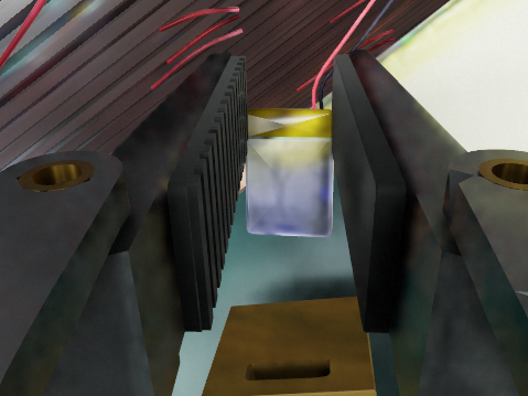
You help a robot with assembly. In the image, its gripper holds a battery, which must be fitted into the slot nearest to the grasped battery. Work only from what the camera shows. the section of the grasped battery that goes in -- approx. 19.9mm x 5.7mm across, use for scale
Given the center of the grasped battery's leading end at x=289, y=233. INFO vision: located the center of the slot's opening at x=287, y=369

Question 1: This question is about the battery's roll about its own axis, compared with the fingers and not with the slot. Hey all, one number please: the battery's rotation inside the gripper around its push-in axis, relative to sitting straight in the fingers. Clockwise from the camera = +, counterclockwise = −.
7°

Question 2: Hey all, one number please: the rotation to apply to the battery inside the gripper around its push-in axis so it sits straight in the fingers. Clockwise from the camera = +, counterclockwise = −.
-7°

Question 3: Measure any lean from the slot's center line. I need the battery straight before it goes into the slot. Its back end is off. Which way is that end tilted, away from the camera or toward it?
Away from the camera.

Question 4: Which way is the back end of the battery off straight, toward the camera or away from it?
Away from the camera, by 4°.

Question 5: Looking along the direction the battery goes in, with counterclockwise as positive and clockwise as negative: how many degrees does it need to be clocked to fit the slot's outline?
3°

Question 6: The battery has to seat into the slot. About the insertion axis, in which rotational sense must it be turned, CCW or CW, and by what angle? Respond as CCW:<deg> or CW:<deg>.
CCW:3

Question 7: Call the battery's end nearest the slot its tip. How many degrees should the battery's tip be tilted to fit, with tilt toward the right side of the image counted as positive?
8°

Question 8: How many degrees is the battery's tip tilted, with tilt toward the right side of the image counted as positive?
-8°

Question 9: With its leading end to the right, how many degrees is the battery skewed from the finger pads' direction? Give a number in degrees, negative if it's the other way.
0

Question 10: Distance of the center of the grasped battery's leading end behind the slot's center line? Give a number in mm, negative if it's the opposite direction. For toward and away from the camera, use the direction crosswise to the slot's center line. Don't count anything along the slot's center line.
3.8

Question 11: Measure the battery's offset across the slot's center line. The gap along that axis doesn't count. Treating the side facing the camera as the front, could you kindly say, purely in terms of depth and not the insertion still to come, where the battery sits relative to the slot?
Behind it

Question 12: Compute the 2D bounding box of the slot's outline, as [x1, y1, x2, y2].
[244, 358, 330, 381]

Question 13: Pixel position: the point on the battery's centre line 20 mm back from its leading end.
x=289, y=149

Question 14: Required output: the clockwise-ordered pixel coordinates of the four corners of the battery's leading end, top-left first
x=250, y=227, x=332, y=231, x=331, y=238, x=246, y=234

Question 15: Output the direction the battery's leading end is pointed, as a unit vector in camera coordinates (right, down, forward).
[0.01, 0.97, 0.26]

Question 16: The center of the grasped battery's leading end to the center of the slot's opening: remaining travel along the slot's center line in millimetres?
35.2 mm

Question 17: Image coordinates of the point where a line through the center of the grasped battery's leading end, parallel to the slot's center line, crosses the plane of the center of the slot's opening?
x=308, y=356

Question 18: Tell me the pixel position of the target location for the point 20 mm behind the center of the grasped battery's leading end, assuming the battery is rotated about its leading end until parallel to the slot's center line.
x=276, y=151
